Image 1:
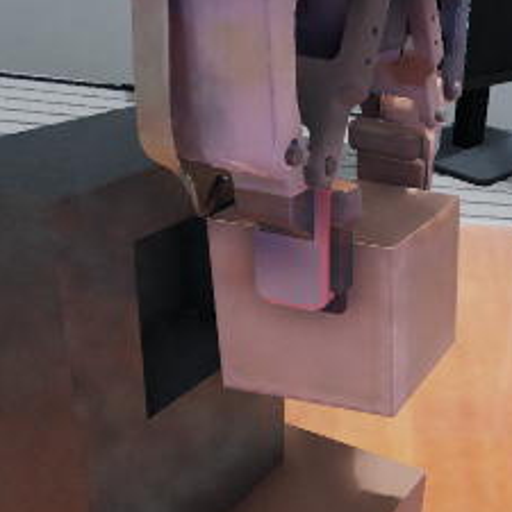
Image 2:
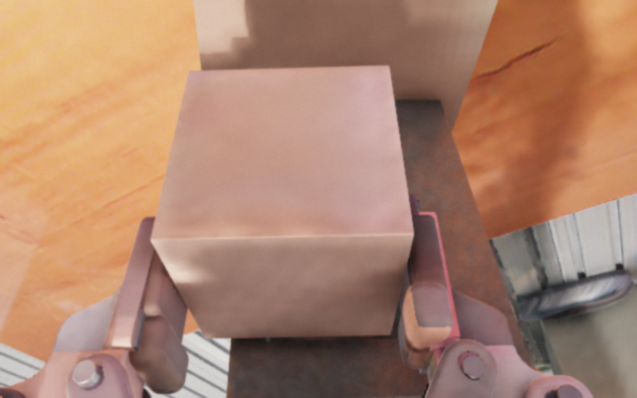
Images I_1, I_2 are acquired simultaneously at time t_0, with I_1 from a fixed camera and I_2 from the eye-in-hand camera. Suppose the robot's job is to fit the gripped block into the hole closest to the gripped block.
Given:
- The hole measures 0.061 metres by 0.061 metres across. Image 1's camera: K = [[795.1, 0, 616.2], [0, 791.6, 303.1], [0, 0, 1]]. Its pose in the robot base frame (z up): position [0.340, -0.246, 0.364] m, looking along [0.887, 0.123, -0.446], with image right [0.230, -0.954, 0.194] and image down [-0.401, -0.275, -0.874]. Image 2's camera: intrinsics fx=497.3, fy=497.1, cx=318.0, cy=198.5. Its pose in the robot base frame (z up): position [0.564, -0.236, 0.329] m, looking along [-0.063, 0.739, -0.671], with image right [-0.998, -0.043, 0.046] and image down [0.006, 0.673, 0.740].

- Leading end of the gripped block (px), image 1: [266, 273]
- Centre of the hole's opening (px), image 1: [211, 295]
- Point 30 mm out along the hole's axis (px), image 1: [294, 320]
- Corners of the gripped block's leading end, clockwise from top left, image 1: [205, 217], [305, 171], [312, 316], [222, 387]
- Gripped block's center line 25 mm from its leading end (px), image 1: [335, 285]
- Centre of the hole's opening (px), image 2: [351, 261]
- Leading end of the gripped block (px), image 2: [298, 256]
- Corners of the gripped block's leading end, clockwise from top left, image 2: [224, 192], [376, 188], [390, 335], [204, 339]
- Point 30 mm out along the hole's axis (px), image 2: [360, 207]
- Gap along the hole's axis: 7 mm
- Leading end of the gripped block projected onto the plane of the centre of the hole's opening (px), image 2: [298, 267]
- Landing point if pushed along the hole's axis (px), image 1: [249, 268]
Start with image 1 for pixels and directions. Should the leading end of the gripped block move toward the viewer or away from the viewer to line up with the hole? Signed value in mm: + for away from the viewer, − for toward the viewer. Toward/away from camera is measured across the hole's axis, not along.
-15
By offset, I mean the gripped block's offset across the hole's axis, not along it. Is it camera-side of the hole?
No.
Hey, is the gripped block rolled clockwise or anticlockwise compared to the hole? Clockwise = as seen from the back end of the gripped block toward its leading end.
Clockwise
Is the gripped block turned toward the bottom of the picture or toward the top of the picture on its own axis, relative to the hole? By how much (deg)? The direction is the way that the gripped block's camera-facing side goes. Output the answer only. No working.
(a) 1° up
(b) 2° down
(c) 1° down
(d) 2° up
d
